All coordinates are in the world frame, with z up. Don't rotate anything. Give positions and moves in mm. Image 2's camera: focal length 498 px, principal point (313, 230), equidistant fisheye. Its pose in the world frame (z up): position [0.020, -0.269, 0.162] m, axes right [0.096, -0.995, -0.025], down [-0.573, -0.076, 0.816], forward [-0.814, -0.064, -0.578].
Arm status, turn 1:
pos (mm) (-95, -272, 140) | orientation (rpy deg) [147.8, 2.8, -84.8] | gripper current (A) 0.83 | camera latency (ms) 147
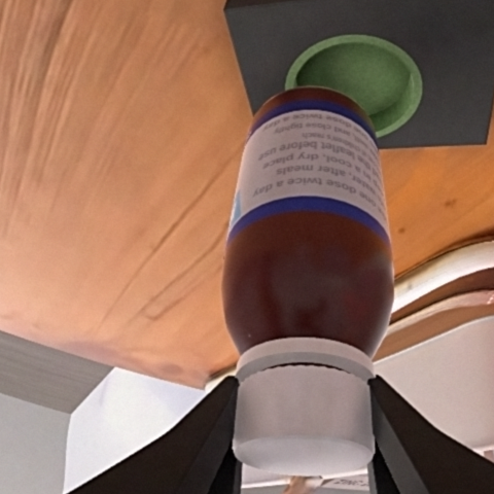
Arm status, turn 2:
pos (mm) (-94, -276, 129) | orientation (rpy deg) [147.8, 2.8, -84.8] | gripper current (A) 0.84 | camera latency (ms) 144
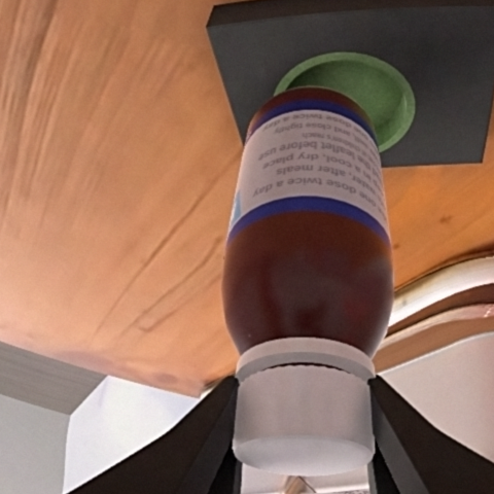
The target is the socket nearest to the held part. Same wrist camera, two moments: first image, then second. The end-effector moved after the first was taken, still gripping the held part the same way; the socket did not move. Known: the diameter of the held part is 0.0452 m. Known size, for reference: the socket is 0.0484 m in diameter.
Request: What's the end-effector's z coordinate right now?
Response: 129
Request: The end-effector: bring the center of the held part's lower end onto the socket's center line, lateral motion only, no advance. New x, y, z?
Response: (-97, -288, 129)
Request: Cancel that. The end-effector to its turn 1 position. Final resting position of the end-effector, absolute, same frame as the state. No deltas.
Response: (-95, -272, 140)
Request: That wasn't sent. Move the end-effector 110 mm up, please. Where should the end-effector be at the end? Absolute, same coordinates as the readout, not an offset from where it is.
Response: (-94, -276, 239)
